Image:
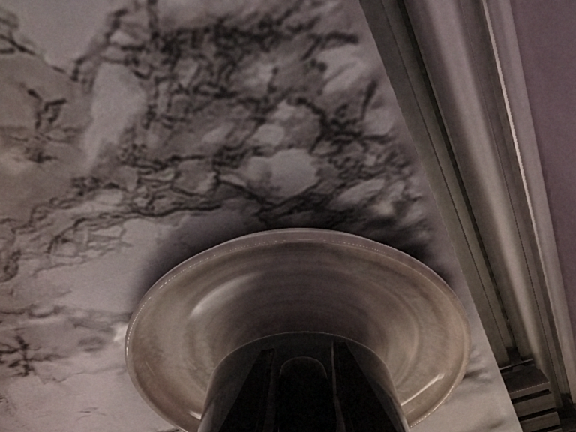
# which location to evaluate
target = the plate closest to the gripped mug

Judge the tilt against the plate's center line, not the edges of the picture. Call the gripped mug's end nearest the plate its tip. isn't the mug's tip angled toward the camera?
yes
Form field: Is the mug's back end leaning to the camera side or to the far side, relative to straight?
The back end leans 4° to the far side.
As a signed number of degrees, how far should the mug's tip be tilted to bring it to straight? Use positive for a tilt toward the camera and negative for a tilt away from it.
-4°
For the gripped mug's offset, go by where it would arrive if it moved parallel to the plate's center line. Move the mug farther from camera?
Yes
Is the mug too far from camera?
No
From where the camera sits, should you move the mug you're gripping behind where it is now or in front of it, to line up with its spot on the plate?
Behind
